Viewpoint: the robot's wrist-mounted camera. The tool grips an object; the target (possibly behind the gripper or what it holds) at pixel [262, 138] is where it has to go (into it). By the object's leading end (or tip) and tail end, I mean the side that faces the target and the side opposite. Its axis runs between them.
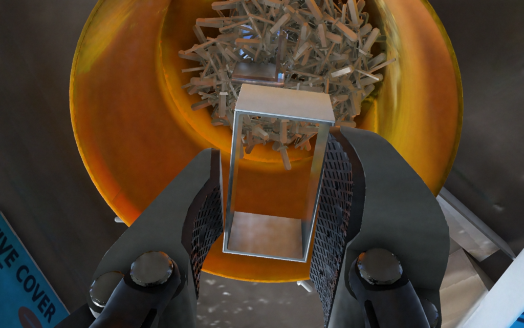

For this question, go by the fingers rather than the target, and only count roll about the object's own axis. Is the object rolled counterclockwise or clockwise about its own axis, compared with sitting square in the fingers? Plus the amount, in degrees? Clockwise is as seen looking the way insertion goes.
Clockwise, 5 deg
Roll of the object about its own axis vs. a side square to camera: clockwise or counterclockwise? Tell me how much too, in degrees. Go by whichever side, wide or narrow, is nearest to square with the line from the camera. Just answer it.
Clockwise, 4 deg
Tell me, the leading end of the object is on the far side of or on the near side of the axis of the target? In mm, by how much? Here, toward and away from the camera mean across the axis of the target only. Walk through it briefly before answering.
Leading end at (275, 158), target at (262, 138)
Gap along the axis ≈ 1.2 mm
Pushed straight in, it lands at (276, 156)
Its miss has a component of 16.3 px to the far side
Scale that way ≈ 2.89 px/mm
Offset = 16.3 / 2.89 = 5.6 mm
So: Far side, 5.6 mm
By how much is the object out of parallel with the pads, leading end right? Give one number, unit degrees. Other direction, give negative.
-1
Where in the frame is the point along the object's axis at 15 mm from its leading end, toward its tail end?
(274, 183)
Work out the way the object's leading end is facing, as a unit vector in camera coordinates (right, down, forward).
[0.05, -0.47, 0.88]
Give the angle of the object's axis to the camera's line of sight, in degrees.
28 deg
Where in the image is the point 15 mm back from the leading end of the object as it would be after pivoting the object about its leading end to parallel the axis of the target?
(274, 183)
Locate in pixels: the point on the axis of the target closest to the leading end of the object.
(261, 140)
